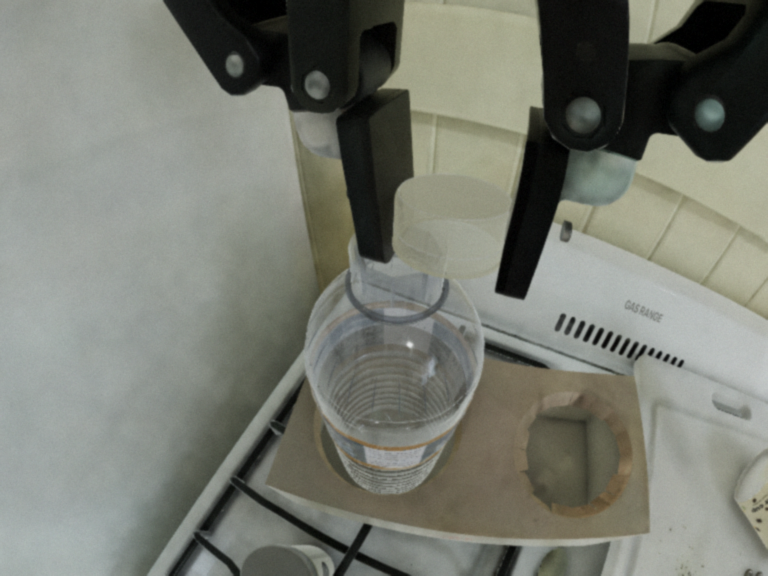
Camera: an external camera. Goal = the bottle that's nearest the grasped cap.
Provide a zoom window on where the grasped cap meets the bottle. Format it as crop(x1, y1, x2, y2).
crop(300, 110, 610, 420)
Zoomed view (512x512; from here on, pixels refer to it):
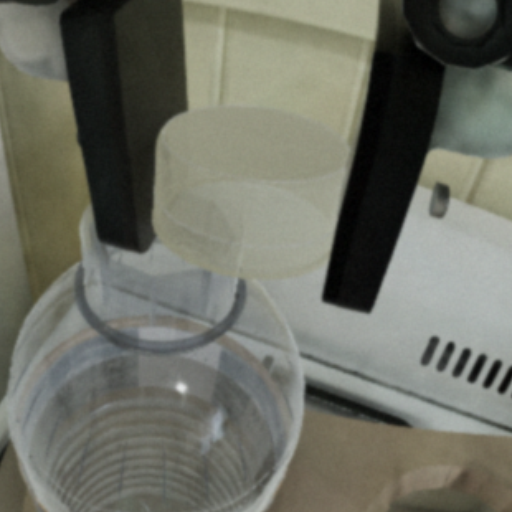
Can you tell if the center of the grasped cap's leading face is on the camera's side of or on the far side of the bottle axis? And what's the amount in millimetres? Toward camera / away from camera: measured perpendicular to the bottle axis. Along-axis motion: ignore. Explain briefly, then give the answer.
Lower end at x=247, y=221, bottle at x=162, y=230
Gap along the axis ≈ 3.7 mm
Pushed straight on, it lands at x=244, y=240
Its miss has a component of 0.6 px towards the camera
Scale that way ≈ 4.41 px/mm
Offset = 0.6 / 4.41 = 0.1 mm
Final answer: 0.1 mm to the camera's side
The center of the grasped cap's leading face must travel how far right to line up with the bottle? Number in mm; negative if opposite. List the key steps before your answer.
Lower end at x=247, y=221, bottle at x=162, y=230
Gap along the axis ≈ 3.7 mm
Pushed straight on, it lands at x=244, y=240
Its miss has a component of 82.6 px right
Scale that way ≈ 6.71 px/mm
Offset = 82.6 / 6.71 = 12.3 mm
Final answer: -12.3
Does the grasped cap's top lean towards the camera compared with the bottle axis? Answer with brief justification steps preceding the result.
If it were straight, the grasped cap would be seen about 51° from end-on
It's seen about 59° from end-on
Its top leans 59 - 51 = 8° away from the camera, so its lower end points towards the camera
Final answer: no
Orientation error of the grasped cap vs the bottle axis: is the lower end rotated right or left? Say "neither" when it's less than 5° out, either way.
neither
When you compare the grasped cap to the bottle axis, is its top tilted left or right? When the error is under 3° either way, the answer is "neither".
neither
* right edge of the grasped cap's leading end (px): x=340, y=231
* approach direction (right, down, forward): [0.00, 0.68, 0.74]
